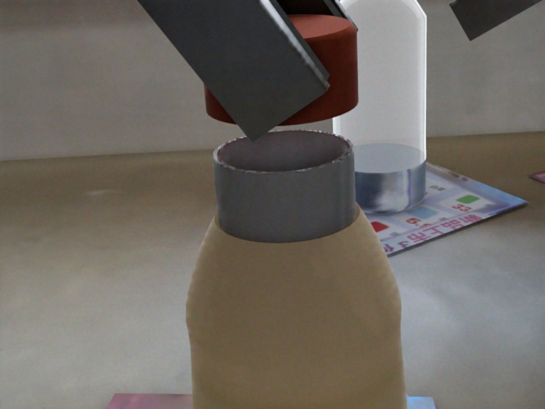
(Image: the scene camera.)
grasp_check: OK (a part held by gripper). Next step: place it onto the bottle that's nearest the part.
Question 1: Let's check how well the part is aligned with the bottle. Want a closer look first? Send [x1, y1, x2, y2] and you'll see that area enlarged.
[160, 0, 440, 280]
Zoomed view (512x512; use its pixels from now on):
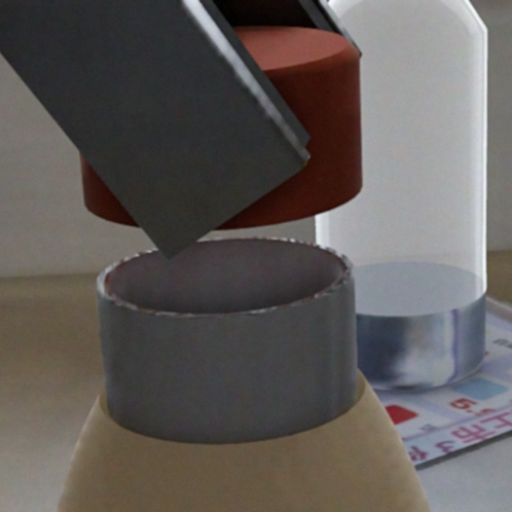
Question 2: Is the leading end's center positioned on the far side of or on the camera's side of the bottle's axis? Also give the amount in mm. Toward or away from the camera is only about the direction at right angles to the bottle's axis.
Far side, 11.9 mm
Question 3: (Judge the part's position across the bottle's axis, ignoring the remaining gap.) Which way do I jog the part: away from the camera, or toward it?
toward
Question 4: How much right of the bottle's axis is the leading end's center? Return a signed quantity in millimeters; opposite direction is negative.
0.6
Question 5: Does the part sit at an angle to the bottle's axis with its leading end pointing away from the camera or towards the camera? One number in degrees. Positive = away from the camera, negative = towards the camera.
0
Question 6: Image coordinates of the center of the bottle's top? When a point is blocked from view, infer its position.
(224, 274)
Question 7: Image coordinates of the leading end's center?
(222, 189)
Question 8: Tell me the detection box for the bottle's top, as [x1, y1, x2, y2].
[93, 236, 353, 319]
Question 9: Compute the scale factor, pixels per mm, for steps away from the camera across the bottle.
2.3
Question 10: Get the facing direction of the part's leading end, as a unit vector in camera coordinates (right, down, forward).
[0.06, 0.92, 0.38]
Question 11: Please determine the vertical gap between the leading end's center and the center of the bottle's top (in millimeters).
8.8 mm
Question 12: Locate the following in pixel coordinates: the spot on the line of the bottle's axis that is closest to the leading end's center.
(219, 212)
